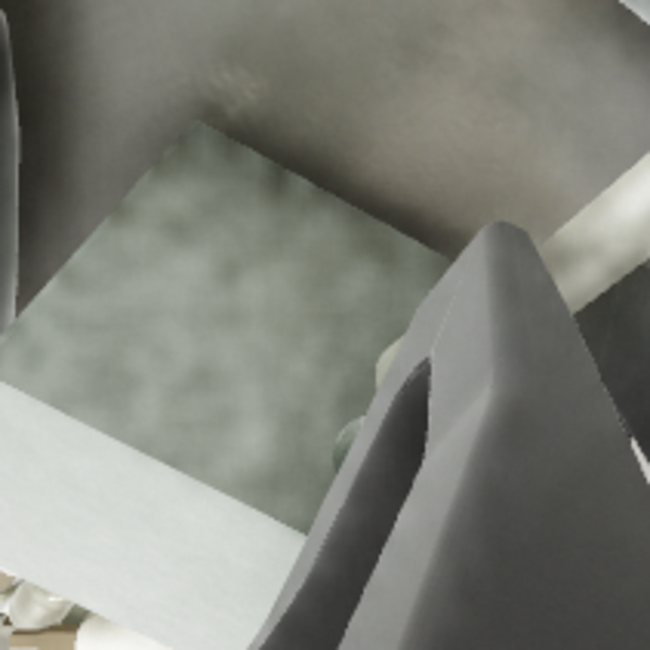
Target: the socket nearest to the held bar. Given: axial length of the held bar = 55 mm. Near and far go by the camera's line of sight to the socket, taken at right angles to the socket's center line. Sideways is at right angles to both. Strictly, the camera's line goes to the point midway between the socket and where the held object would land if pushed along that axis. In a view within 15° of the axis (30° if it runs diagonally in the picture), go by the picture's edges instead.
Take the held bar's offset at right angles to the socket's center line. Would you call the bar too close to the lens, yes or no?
No

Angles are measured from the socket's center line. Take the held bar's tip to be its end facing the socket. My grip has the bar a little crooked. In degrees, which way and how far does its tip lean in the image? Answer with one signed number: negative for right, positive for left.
9°

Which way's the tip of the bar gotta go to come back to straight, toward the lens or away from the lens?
Toward

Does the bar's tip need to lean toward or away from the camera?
It needs to lean toward the camera.
